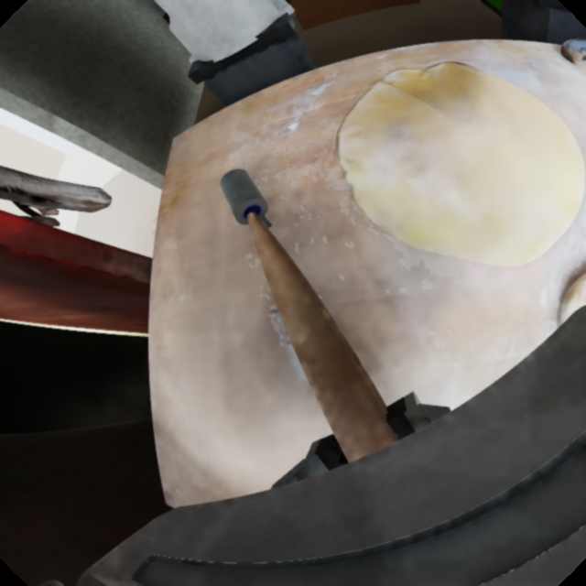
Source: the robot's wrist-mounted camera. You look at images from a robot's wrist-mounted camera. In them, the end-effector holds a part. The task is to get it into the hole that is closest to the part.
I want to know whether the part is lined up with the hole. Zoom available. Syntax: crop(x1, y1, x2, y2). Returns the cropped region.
crop(180, 180, 280, 280)
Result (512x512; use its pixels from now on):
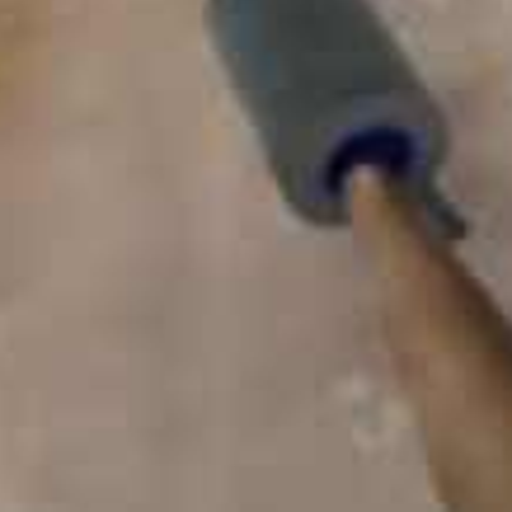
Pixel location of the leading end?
(361, 175)
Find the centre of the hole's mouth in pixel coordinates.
(369, 164)
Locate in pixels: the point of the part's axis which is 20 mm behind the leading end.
(417, 280)
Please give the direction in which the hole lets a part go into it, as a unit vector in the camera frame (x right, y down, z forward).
[-0.46, -0.81, 0.37]
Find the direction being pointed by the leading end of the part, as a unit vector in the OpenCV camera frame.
[-0.43, -0.80, 0.42]
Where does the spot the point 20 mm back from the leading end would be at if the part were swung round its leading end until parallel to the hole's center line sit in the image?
(423, 283)
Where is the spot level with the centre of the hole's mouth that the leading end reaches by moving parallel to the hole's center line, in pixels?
(352, 160)
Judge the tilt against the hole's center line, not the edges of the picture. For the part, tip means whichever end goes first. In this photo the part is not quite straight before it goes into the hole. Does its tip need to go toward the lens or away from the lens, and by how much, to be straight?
Toward the lens, 3°
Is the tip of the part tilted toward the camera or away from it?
away
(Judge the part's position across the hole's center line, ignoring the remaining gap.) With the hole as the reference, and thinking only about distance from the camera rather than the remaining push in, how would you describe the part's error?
Closer to the camera than the target
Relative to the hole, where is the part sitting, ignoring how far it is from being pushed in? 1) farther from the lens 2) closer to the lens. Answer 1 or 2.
2
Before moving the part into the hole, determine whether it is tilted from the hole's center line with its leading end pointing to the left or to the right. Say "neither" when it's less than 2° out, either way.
neither
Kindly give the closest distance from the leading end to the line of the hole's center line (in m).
0.0028
